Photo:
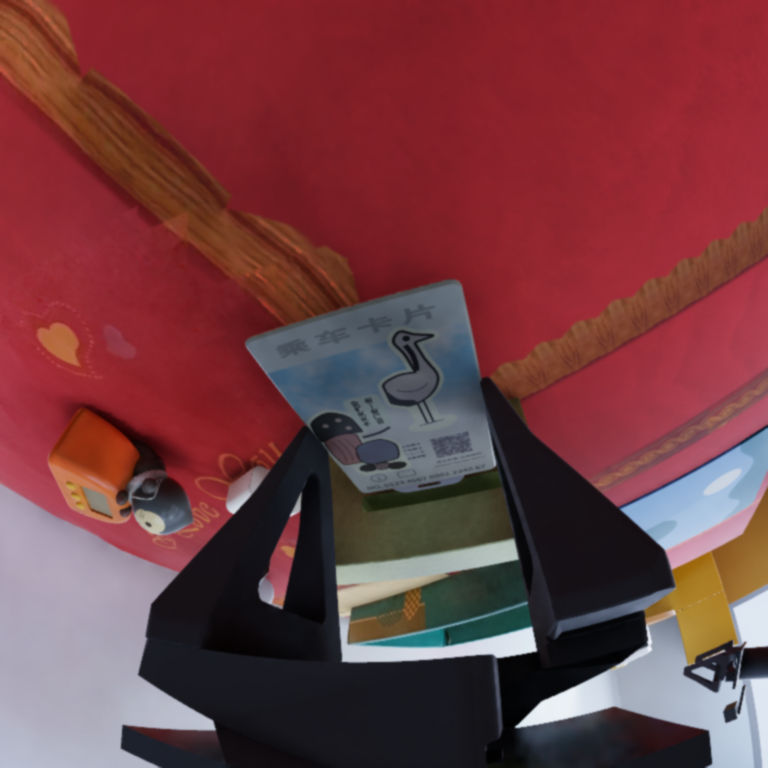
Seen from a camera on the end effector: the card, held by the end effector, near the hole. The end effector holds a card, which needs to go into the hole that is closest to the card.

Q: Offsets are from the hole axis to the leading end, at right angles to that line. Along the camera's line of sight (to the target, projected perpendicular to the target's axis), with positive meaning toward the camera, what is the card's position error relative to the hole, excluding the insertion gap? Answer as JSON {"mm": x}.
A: {"mm": -2.4}

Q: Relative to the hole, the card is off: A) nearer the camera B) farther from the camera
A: B

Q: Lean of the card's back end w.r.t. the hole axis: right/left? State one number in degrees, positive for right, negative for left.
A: -1

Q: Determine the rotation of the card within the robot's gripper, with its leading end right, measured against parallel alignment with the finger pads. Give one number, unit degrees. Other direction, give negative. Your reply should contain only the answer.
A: 0

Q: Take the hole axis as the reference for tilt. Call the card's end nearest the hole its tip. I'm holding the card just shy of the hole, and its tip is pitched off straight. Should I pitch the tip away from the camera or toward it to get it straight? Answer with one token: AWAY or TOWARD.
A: TOWARD

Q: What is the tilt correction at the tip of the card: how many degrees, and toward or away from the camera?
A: 2° toward the camera

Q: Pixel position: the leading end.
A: [431, 487]

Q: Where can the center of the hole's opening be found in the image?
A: [432, 492]

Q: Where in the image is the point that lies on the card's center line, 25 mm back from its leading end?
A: [416, 458]

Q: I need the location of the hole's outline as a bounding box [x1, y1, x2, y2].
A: [361, 469, 508, 512]

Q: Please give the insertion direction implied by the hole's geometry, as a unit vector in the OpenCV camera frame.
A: [0.30, 0.66, 0.69]

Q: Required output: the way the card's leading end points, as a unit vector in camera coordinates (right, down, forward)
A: [0.30, 0.63, 0.71]

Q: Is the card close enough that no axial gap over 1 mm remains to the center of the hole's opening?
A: Yes

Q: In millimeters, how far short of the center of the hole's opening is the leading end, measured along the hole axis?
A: 0.3 mm

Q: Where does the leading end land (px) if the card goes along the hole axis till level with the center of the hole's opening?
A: [431, 487]

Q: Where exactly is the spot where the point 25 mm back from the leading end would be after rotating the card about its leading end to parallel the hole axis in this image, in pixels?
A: [417, 456]
